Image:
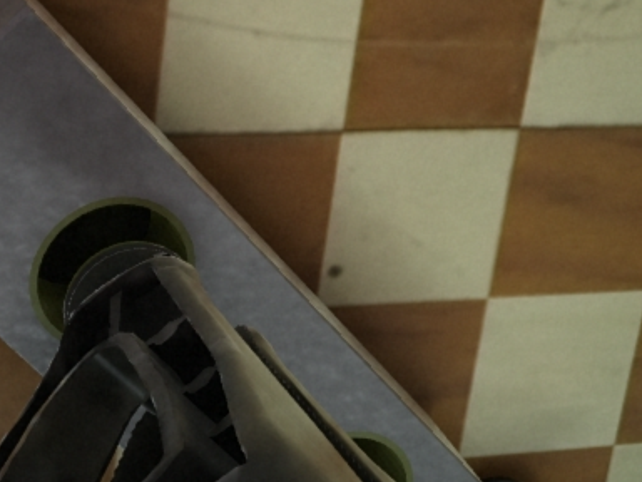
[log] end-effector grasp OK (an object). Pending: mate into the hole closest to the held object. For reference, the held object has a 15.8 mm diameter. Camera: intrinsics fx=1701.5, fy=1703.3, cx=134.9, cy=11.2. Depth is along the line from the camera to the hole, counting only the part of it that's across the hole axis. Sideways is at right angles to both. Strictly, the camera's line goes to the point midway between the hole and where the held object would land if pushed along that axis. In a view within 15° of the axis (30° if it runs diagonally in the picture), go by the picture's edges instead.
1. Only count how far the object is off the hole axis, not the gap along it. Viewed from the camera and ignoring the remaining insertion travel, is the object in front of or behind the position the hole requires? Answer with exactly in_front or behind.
behind
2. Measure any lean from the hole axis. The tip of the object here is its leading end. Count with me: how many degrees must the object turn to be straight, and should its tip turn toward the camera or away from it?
10 degrees, toward the camera.
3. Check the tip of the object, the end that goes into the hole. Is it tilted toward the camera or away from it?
Away from it
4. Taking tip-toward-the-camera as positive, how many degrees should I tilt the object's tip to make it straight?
10 degrees
